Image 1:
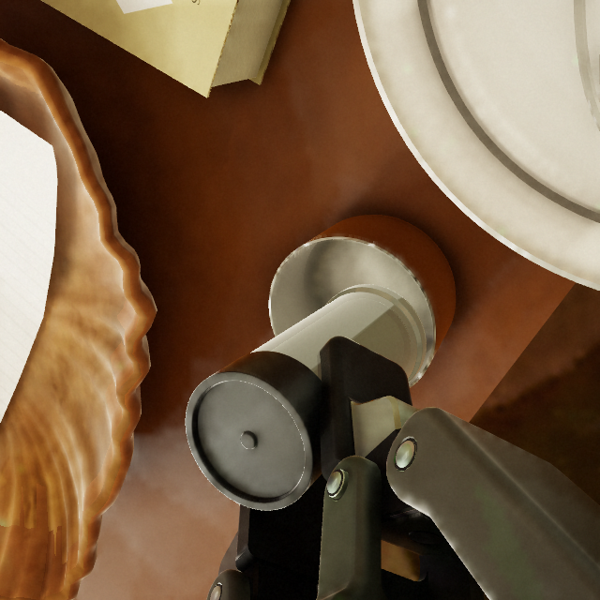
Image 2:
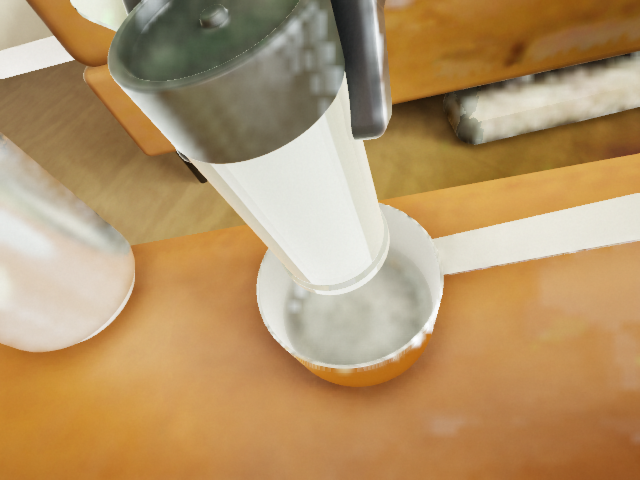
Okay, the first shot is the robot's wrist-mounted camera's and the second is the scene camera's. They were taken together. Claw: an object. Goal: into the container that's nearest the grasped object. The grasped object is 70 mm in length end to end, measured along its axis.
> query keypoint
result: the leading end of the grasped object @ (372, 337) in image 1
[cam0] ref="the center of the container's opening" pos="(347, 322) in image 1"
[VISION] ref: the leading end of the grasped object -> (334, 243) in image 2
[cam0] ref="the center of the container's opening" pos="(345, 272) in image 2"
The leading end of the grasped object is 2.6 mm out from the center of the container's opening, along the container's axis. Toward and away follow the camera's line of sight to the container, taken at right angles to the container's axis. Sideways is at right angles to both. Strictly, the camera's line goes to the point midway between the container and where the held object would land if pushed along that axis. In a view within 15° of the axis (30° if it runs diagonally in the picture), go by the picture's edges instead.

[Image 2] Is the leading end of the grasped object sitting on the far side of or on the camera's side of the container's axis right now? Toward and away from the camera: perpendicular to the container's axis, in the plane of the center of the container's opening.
far side
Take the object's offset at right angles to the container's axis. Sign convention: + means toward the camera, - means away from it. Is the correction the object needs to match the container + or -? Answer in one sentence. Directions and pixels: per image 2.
The correction is +.
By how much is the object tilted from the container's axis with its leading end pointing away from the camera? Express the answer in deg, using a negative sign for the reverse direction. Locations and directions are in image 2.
4
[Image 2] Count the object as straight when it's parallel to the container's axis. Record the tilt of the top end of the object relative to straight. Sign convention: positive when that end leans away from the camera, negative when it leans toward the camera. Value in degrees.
-4°
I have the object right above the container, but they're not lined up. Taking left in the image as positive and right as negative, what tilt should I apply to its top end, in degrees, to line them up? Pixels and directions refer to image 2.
-5°
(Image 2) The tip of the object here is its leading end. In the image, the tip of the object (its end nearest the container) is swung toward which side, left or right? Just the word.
right
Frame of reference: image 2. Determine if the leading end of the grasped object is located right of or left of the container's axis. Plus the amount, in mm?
left, 0.6 mm
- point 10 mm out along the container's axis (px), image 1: (334, 336)
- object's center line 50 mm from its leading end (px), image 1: (291, 405)
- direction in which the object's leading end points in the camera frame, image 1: [0.47, -0.27, 0.84]
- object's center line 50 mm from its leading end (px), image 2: (267, 118)
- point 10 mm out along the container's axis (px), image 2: (339, 254)
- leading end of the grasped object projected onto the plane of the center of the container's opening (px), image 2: (335, 247)
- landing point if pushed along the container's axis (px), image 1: (375, 334)
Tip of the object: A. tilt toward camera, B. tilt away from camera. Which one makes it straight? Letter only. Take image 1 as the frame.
A
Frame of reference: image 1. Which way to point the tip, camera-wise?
Toward the camera.
